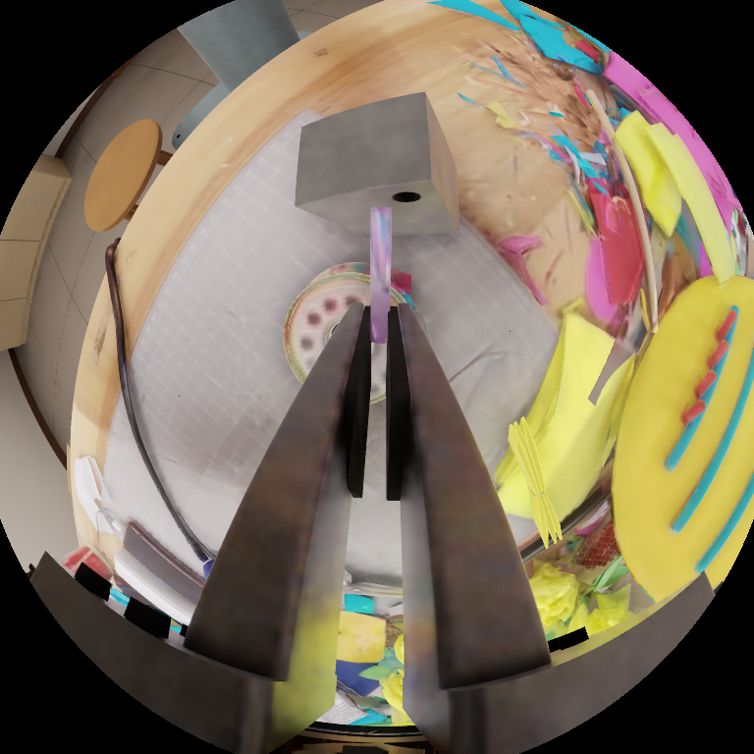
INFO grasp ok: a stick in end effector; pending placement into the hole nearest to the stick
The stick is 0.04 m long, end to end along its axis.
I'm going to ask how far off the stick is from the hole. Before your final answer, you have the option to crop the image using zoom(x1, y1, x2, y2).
zoom(300, 180, 450, 330)
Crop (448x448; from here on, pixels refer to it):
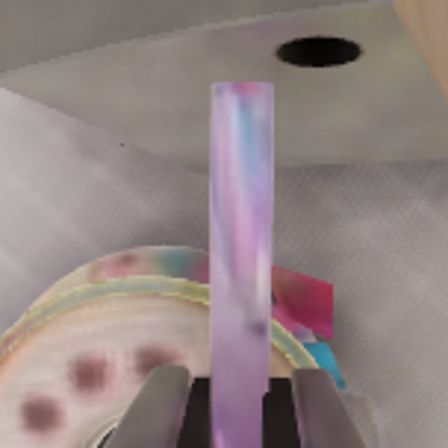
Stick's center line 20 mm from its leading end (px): (240, 284)
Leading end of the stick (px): (242, 83)
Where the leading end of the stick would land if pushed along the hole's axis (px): (242, 42)
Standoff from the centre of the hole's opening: 4.4 mm
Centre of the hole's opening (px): (318, 52)
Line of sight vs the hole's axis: 67°
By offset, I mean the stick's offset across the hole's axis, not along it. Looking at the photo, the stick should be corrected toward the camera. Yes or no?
No
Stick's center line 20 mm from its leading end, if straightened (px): (242, 284)
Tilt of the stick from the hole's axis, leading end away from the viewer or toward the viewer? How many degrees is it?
14° toward
